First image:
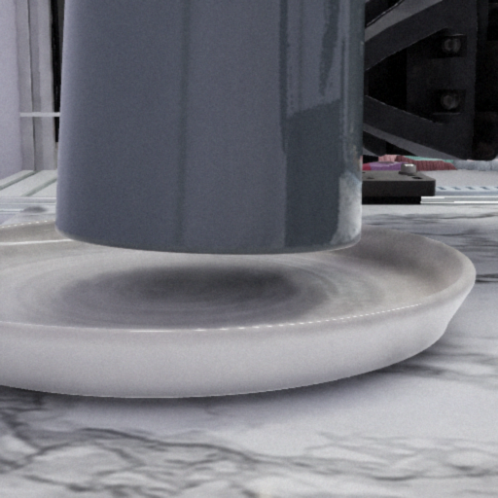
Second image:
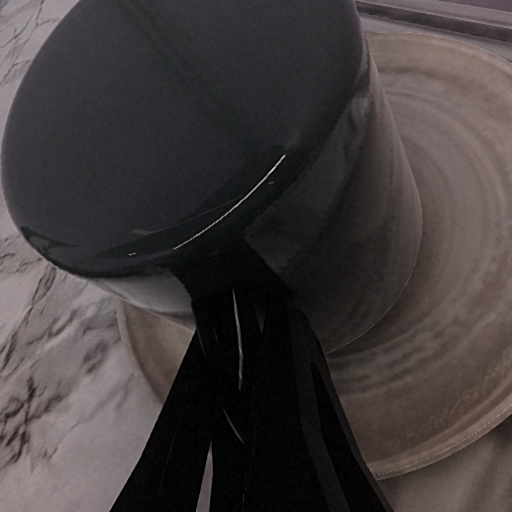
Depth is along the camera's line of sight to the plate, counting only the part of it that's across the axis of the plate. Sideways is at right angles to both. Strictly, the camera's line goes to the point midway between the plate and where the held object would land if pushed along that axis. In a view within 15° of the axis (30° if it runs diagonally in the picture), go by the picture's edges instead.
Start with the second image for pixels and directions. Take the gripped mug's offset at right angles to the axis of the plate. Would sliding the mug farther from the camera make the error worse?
No
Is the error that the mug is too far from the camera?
No
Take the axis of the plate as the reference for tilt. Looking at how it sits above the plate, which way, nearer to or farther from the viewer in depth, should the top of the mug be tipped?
Away from the viewer
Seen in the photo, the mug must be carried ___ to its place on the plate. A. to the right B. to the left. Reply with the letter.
A
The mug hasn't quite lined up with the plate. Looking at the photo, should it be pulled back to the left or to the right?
It should be pulled back to the right.
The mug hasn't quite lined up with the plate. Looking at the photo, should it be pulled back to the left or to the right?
It should be pulled back to the right.
